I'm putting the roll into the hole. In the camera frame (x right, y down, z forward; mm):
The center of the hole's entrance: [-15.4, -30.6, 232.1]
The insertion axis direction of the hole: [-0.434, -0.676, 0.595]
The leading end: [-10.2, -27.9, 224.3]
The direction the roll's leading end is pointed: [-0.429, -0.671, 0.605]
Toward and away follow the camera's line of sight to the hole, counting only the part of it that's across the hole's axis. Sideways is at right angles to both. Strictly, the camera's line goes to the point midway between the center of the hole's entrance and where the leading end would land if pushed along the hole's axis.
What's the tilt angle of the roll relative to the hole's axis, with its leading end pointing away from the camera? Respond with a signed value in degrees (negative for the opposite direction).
1
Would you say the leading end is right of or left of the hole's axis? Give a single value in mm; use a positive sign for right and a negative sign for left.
3
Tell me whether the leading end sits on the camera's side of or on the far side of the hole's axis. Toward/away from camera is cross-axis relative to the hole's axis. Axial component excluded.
camera's side
